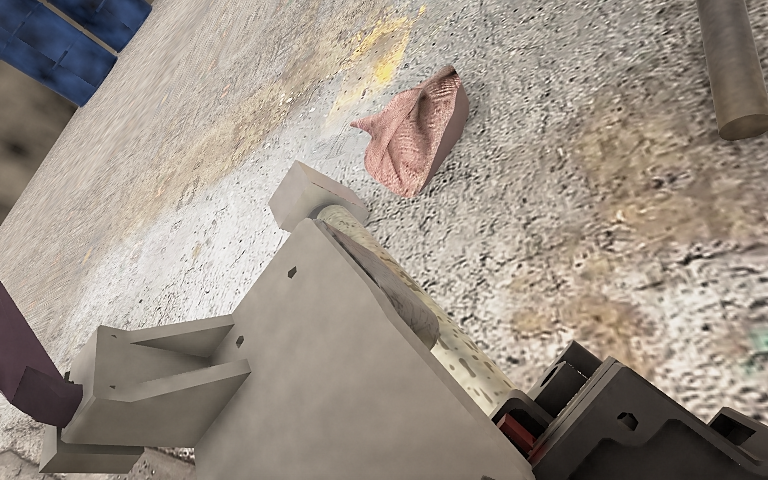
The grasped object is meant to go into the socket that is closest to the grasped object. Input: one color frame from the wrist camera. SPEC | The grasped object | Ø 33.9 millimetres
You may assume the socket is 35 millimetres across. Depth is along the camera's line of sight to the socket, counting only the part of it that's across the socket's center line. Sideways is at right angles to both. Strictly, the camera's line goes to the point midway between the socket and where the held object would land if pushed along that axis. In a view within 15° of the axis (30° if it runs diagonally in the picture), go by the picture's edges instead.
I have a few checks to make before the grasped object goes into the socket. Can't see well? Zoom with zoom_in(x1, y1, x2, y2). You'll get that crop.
zoom_in(280, 160, 380, 260)
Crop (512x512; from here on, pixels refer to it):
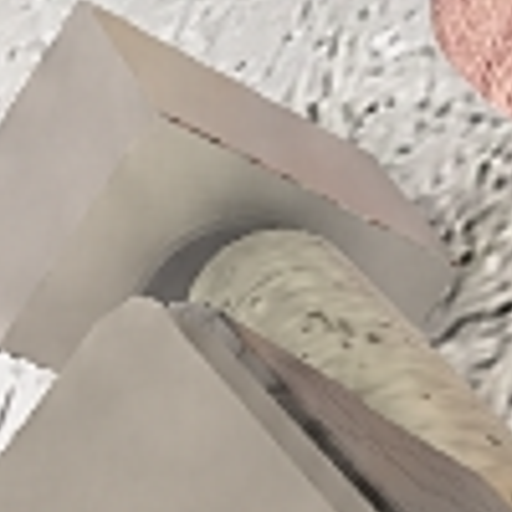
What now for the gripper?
Swing the grasped object's rear end 13.1 deg further from the camera, pivoting on its leading end. Shift the grasped object 6.3 mm to the left and 1.1 mm further from the camera. Then push it straight in.
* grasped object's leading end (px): (275, 318)
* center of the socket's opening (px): (229, 309)
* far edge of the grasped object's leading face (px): (320, 388)
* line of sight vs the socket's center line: 36.8 deg
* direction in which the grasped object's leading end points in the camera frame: [-0.37, -0.37, 0.85]
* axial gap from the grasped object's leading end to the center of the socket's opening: 11.1 mm
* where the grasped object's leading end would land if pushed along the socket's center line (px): (255, 287)
